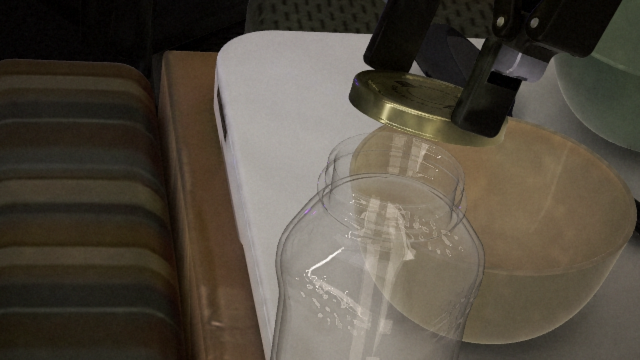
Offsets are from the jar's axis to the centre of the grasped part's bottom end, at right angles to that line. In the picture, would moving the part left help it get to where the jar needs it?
Yes
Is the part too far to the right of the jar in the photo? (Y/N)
Y
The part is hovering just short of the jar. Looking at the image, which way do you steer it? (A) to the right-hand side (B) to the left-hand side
B
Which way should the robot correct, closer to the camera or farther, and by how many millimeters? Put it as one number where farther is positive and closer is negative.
-17.6 mm
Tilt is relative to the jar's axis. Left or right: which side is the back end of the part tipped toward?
Right
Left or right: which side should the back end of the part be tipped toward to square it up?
Left
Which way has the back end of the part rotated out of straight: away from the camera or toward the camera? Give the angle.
Away from the camera, 16.3°
